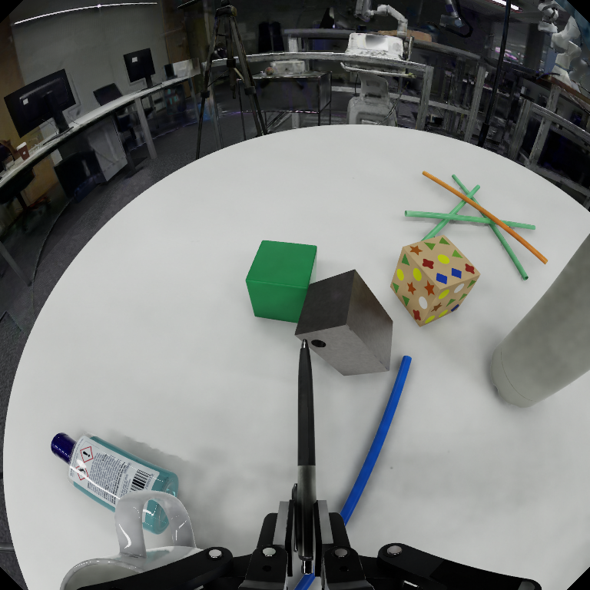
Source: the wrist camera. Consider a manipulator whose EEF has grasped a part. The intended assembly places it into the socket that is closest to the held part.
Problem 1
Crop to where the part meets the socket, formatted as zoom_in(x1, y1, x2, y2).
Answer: zoom_in(240, 310, 340, 410)
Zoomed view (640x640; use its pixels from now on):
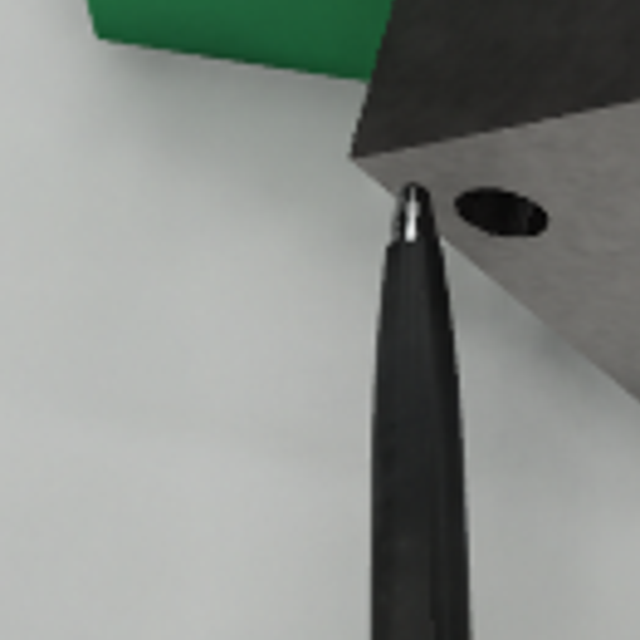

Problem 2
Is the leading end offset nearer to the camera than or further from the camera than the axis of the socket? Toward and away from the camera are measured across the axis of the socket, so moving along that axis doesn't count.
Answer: nearer

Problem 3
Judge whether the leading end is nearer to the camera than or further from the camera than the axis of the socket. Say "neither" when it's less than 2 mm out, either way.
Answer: nearer

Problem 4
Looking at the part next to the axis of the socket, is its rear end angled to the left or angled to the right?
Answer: right

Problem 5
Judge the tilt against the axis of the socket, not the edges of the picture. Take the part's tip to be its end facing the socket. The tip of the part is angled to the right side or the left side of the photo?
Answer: It is angled to the left side.

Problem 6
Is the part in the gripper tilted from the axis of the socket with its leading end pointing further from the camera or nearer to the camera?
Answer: further

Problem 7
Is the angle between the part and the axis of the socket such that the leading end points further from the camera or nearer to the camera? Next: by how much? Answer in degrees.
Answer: further, 5 degrees

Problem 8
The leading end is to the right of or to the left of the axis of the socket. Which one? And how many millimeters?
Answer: left, 9 mm

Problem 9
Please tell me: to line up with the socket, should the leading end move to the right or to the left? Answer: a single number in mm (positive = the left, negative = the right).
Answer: -9

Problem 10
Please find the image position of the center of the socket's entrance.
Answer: [501, 213]

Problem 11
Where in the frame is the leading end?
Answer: [412, 190]

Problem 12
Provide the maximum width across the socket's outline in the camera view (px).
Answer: 96 px

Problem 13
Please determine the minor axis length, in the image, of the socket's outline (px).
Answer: 46 px

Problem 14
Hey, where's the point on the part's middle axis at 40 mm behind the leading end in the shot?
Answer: [419, 577]

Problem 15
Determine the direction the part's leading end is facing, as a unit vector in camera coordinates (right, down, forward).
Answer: [0.00, -0.75, 0.66]

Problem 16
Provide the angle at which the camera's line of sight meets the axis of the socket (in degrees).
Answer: 62 degrees

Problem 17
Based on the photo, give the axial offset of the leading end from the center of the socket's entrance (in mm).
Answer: 3 mm

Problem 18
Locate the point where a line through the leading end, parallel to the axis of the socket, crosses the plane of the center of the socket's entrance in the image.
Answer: [420, 161]

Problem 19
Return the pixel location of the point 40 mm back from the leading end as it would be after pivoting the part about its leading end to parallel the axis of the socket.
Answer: [306, 572]
